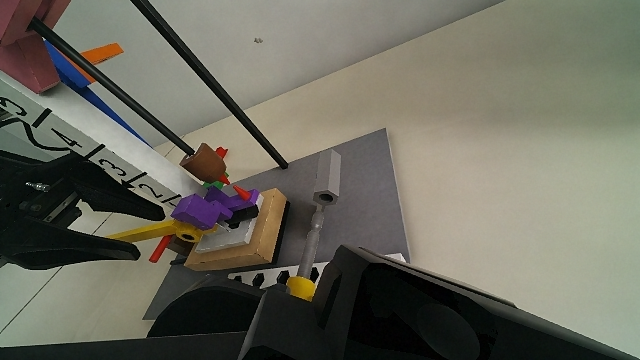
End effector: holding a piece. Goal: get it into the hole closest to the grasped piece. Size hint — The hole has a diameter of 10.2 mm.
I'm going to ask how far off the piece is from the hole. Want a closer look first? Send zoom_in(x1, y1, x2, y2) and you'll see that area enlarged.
zoom_in(260, 180, 360, 280)
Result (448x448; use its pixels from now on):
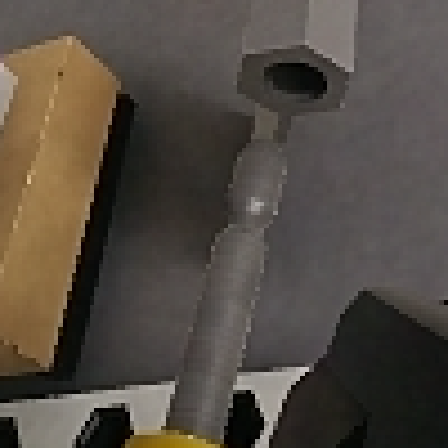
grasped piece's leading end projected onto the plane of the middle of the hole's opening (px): (272, 91)
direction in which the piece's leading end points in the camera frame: [0.20, -0.68, 0.70]
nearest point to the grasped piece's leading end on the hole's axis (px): (287, 136)
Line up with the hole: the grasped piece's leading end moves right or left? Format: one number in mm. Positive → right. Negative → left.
3
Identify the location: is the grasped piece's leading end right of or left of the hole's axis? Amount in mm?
left, 3 mm
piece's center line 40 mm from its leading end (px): (197, 416)
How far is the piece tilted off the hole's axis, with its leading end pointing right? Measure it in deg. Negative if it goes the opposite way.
6
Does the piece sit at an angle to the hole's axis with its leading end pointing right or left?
right
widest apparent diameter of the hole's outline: 68 px
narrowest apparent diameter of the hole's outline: 41 px
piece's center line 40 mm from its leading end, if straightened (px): (232, 430)
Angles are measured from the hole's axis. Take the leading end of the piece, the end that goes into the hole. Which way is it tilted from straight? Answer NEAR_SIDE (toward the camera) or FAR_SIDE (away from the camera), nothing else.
FAR_SIDE
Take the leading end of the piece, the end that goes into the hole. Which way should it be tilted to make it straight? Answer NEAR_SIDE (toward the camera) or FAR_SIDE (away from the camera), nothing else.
NEAR_SIDE
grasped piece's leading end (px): (266, 145)
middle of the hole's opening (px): (293, 82)
